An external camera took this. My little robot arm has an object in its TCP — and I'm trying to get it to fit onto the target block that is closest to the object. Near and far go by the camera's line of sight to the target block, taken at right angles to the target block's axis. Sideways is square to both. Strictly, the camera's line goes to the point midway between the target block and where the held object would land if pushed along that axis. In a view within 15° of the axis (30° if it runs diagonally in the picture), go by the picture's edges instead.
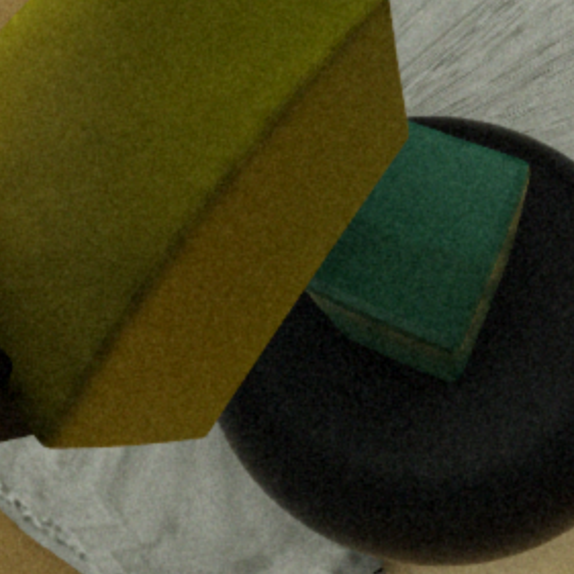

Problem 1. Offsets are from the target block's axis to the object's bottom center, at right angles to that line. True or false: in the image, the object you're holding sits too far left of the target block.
True

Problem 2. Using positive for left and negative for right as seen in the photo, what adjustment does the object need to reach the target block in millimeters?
-25 mm

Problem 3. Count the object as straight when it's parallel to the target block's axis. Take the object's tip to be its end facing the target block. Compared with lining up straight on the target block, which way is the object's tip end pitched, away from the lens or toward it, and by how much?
Away from the lens, 7.2°

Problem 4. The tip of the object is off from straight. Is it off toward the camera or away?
away

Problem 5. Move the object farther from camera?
Yes

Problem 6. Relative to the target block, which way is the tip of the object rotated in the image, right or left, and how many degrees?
Right, 4.0 degrees

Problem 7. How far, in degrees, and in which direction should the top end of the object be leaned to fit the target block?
4.0° to the right

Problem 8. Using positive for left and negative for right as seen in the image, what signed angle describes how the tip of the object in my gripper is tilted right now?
-4.0°

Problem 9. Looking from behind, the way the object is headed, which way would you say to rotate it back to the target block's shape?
Counterclockwise.

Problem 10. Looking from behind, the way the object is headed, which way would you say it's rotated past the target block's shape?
Clockwise.

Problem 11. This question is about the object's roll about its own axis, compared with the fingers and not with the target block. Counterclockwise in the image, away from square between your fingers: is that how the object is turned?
No

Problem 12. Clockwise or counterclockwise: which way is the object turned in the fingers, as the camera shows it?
clockwise
